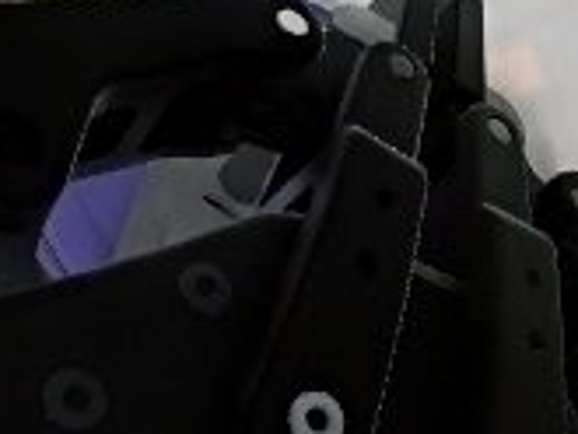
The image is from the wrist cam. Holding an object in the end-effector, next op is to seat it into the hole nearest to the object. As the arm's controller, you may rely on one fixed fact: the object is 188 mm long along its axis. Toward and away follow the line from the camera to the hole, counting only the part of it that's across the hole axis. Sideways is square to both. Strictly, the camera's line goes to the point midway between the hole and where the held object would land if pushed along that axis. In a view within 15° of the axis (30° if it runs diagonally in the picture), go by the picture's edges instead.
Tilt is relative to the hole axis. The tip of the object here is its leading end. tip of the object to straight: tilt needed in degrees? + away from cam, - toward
-22°
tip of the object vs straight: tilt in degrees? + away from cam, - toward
+22°
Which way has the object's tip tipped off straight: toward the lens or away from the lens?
Away from the lens, by 22°.
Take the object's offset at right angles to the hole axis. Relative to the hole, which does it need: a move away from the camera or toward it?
toward
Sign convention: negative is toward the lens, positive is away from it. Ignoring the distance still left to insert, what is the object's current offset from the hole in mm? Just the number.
3
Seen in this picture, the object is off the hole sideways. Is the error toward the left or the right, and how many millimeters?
Toward the left, 3 mm
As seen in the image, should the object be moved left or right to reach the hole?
Right
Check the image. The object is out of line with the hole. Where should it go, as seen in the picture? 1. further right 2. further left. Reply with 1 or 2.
1
